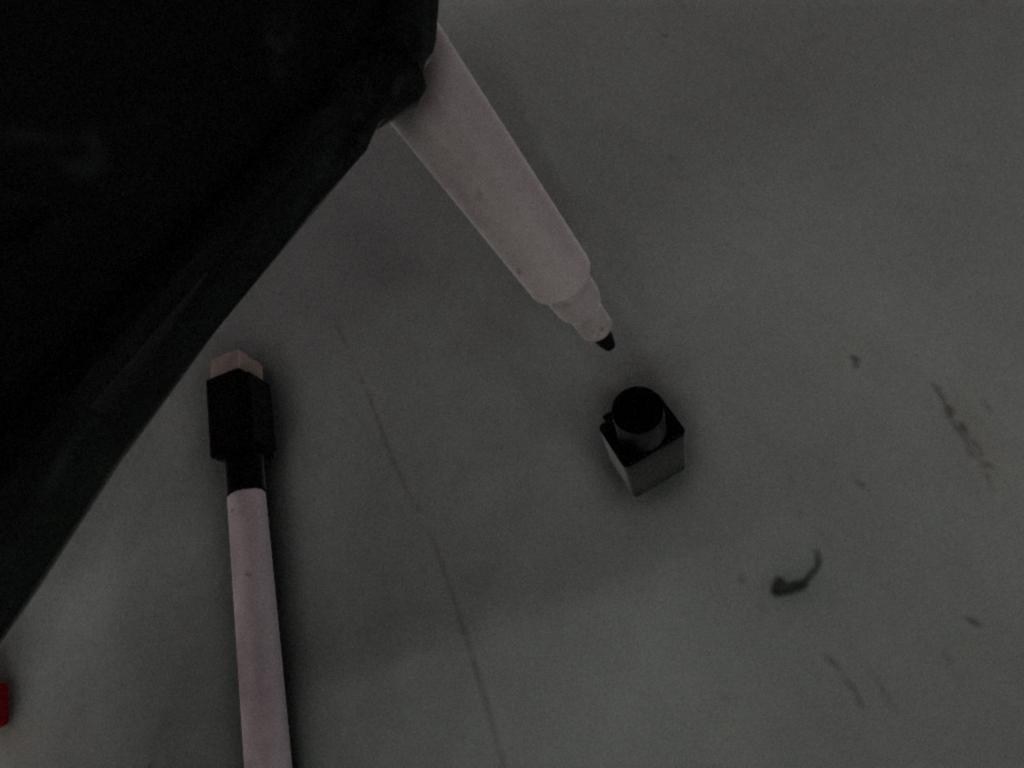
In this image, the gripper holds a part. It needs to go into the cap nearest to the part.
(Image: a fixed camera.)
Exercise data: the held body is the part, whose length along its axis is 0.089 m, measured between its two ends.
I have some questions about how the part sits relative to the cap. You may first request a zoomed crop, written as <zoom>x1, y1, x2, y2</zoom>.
<zoom>450, 230, 690, 470</zoom>
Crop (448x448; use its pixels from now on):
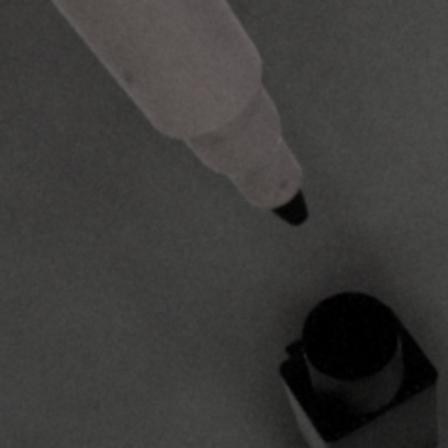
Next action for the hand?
Tilt the part's tail end 14° right and 9° to the near side, pivoting on its leading end. Move the part 2.1 mm right and 3.9 mm to the near side. Then slide it straight in.
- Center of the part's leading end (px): (299, 218)
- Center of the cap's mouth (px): (349, 334)
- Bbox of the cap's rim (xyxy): [310, 299, 388, 371]
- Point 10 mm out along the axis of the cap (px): (340, 292)
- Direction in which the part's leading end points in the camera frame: [0.49, 0.47, 0.73]
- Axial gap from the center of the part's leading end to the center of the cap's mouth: 18.0 mm
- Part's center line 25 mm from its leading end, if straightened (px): (254, 38)
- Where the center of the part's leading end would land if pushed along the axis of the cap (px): (320, 303)
